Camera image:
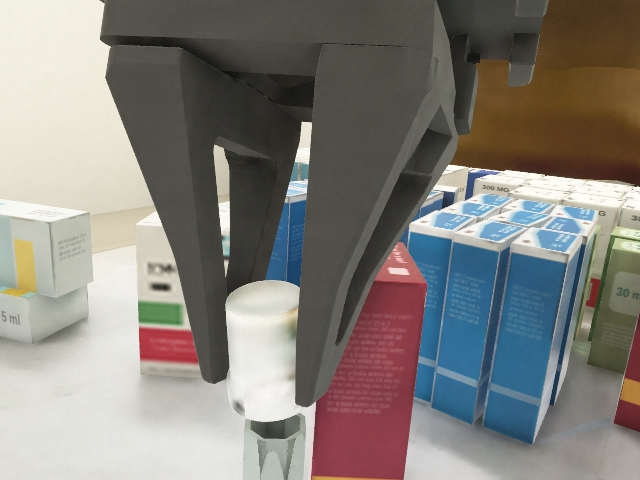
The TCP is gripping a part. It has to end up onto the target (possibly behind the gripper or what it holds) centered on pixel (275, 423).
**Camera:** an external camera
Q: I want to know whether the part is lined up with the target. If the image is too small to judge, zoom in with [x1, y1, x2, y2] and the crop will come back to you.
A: [130, 210, 400, 480]
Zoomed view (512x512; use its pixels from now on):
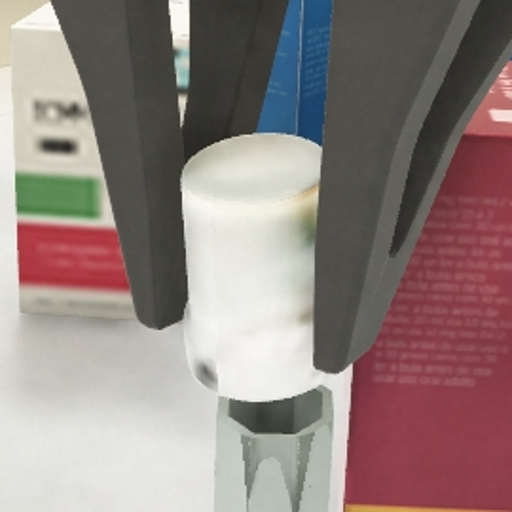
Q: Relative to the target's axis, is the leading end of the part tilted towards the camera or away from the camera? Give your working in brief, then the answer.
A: If it were straight, the part would be seen about 58° from end-on
It's seen about 48° from end-on
Its top leans 58 - 48 = 10° towards the camera, so its leading end points away from the camera
=> Away
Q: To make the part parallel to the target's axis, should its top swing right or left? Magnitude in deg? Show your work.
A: Leading end at [270, 349]
20 mm back along its center line: [261, 229]
If it were straight, that would be at [276, 215]
The difference has a component of 13.9 px left
At about 7.72 px/mm, that's 13.9 / 7.72 = 1.8 mm
Its top leans asin(1.8 / 20) = 5° that way, so its leading end points right
=> Right, 5°
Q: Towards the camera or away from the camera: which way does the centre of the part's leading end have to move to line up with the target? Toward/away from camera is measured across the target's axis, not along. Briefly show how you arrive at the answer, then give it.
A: Leading end at [270, 349], target at [276, 404]
Gap along the axis ≈ 10.3 mm
Pushed straight on, it lands at [267, 414]
Its miss has a component of 11.0 px towards the camera
Scale that way ≈ 4.31 px/mm
Offset = 11.0 / 4.31 = 2.6 mm
=> Away
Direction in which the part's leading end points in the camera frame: [0.02, 0.90, 0.44]
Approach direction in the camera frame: [-0.06, 0.96, 0.26]
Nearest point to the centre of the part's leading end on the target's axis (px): [279, 339]
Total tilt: 11°
